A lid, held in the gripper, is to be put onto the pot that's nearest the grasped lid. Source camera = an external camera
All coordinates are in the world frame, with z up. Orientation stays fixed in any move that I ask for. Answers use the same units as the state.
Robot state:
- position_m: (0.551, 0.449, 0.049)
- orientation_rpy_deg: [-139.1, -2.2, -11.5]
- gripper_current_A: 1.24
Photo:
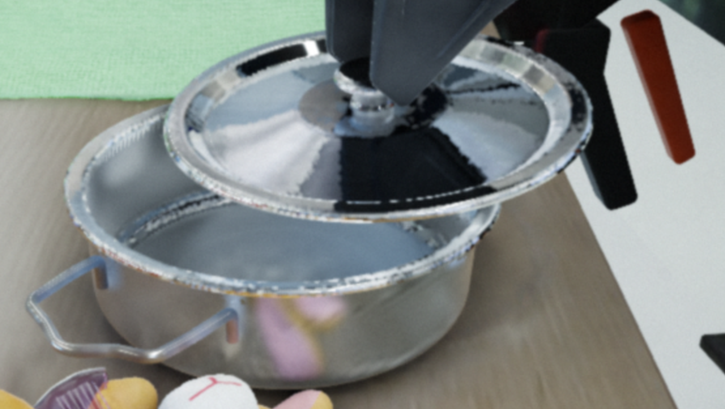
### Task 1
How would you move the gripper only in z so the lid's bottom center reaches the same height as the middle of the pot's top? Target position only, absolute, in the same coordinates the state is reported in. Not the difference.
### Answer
(0.551, 0.449, 0.042)
